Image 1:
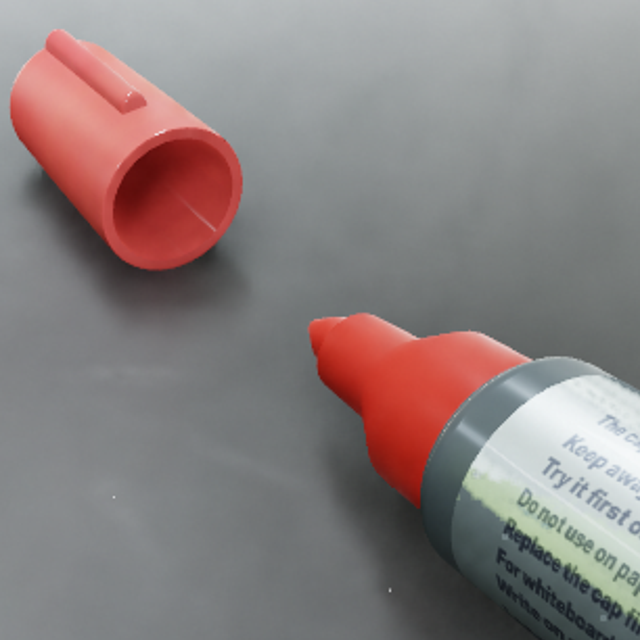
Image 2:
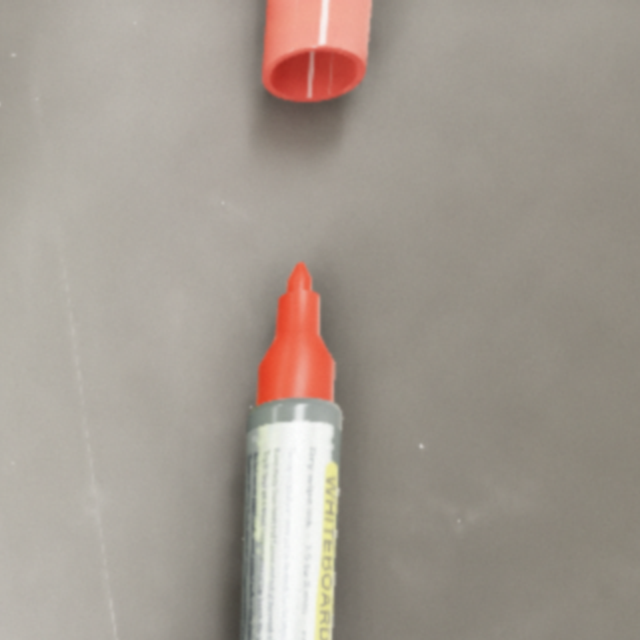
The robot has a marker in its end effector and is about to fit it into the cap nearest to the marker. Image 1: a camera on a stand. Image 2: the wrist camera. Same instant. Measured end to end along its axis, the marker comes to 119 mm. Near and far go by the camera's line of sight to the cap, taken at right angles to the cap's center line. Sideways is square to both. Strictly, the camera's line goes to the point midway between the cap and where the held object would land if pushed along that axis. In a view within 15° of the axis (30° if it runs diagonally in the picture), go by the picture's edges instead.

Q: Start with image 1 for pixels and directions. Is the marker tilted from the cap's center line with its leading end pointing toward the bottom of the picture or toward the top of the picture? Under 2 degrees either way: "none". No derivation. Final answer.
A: down
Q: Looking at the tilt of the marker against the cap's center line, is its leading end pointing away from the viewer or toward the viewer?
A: away
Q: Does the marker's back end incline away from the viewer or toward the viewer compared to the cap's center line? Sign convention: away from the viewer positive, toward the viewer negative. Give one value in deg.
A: -5
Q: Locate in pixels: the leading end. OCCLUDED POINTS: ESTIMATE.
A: (313, 326)
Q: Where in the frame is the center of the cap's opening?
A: (174, 201)
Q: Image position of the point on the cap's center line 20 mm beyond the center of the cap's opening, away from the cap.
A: (261, 284)
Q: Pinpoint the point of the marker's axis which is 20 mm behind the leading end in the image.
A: (454, 421)
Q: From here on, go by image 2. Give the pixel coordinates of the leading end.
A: (300, 262)
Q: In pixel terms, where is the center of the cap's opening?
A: (313, 76)
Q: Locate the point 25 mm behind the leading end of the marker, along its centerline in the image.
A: (294, 404)
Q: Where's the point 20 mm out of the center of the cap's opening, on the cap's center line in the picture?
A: (303, 206)
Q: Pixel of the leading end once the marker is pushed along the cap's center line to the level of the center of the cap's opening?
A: (315, 74)
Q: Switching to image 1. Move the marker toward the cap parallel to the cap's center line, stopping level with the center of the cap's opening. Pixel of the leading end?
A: (175, 197)
